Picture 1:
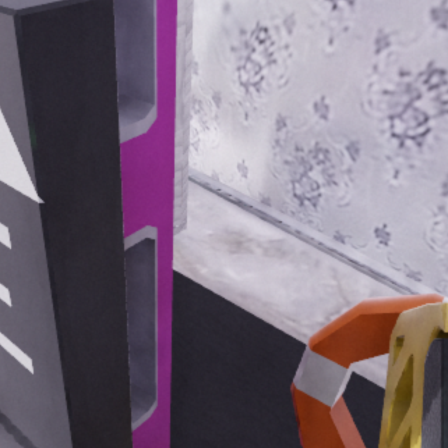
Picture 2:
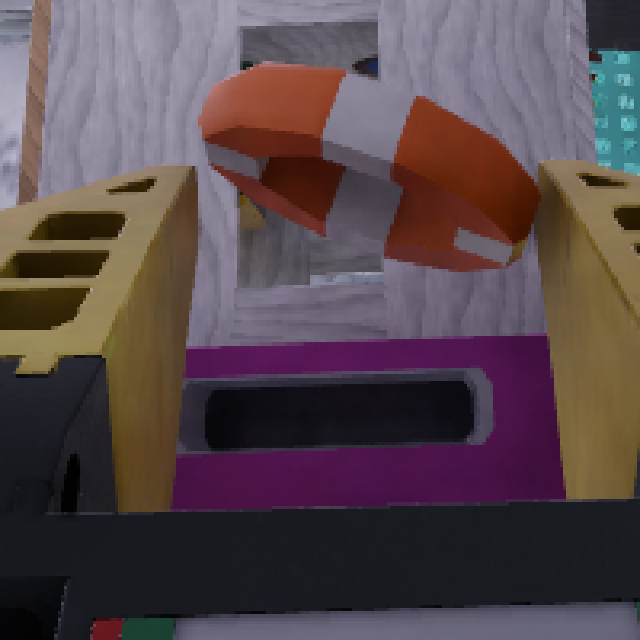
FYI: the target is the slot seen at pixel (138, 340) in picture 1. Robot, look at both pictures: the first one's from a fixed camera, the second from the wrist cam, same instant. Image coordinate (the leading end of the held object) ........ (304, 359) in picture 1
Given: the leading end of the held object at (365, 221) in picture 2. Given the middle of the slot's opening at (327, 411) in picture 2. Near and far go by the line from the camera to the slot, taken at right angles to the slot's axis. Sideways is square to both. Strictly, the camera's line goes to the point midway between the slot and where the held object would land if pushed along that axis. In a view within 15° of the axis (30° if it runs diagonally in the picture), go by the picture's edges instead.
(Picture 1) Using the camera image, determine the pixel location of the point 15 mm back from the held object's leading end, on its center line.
(375, 395)
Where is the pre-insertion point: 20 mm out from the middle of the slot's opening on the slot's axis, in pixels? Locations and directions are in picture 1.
(217, 395)
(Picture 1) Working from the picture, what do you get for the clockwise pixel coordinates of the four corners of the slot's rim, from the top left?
(114, 256), (155, 232), (155, 404), (124, 431)
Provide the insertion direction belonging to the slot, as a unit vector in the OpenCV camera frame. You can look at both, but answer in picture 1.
[-0.71, -0.38, 0.60]
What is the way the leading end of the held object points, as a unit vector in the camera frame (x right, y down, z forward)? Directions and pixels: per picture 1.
[-0.79, -0.38, 0.48]
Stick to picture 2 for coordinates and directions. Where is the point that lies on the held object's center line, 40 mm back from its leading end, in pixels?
(368, 129)
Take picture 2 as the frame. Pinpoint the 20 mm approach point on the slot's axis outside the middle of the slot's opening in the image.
(317, 407)
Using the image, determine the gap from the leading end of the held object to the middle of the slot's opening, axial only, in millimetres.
23 mm
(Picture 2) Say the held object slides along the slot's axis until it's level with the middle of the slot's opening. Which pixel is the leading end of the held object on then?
(371, 242)
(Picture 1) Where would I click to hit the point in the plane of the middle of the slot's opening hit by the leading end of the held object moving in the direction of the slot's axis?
(215, 308)
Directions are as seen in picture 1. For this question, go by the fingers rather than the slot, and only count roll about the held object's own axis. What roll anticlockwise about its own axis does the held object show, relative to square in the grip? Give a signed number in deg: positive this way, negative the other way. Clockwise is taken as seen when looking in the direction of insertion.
-19.8
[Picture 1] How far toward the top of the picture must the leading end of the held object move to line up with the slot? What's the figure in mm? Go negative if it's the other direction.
-15
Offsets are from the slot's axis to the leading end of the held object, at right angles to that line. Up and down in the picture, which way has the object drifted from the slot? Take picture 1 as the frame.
Up
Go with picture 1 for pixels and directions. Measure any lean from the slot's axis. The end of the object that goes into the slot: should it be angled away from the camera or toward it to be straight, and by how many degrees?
Away from the camera, 7.4°
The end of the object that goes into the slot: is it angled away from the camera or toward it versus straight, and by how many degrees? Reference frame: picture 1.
Toward the camera, 7.4°
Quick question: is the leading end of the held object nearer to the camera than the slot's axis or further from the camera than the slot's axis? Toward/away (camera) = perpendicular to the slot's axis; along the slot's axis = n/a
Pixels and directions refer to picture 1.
Further
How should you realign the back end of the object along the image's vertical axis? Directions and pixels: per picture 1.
Tilt it down
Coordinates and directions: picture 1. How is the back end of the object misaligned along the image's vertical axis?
Tilted up
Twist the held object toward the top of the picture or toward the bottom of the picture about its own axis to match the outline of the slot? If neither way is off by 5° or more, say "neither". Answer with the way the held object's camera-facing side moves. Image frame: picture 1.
Down
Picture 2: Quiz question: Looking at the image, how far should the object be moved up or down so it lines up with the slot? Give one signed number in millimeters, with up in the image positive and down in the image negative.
-26 mm
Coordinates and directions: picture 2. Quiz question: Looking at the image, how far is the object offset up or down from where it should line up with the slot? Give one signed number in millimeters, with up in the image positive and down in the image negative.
+26 mm
